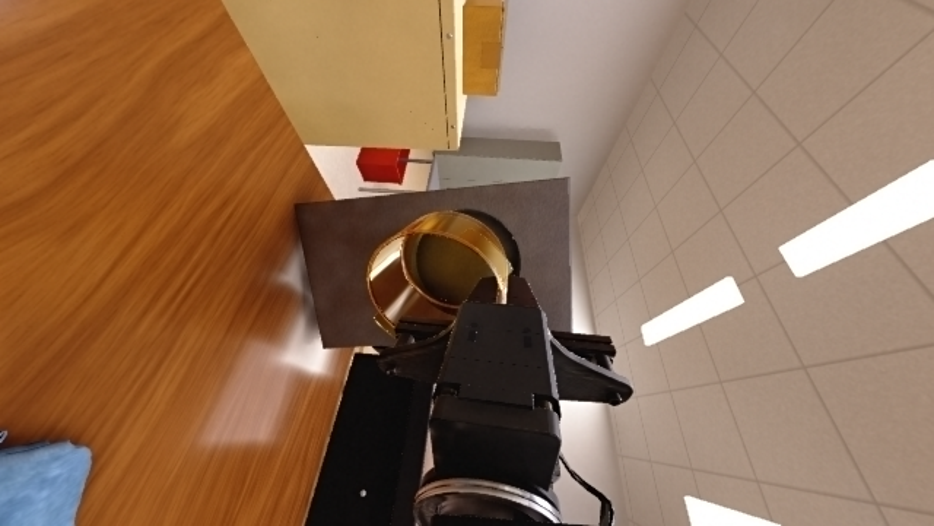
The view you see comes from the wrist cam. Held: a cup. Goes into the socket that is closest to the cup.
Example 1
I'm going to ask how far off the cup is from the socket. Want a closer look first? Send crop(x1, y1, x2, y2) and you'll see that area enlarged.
crop(350, 130, 580, 360)
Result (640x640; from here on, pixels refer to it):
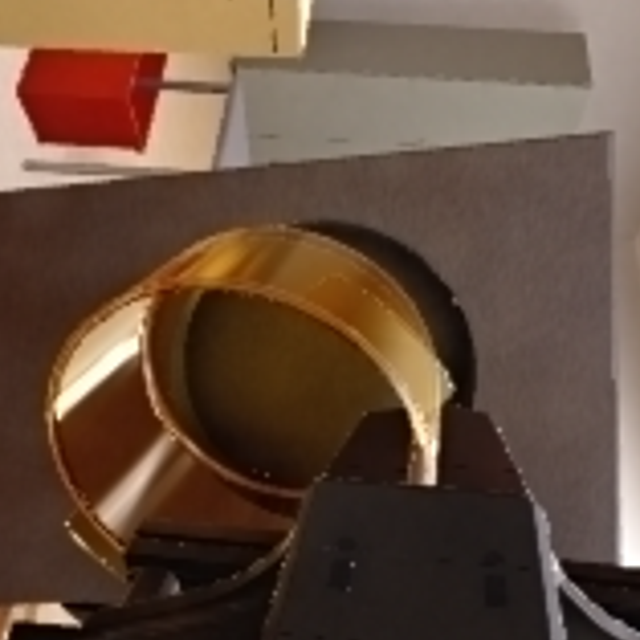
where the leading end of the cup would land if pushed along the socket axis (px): [292, 358]
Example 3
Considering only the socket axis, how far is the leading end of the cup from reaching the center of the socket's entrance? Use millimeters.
Unclear from nearly end-on: probably 9 to 32 mm. A side view would help.
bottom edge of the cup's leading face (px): [298, 494]
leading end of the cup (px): [285, 373]
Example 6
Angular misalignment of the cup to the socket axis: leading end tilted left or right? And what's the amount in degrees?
right, 10°
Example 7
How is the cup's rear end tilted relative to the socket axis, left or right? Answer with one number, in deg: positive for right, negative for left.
-10
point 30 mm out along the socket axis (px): [314, 401]
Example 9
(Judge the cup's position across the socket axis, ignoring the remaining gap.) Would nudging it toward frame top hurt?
Yes
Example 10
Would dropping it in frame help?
Yes
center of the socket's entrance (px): [321, 377]
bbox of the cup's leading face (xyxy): [141, 225, 439, 494]
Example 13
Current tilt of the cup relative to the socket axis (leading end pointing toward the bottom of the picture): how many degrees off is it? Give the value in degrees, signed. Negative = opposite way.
-19
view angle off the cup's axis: 34°
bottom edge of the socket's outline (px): [321, 521]
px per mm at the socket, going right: 3.5
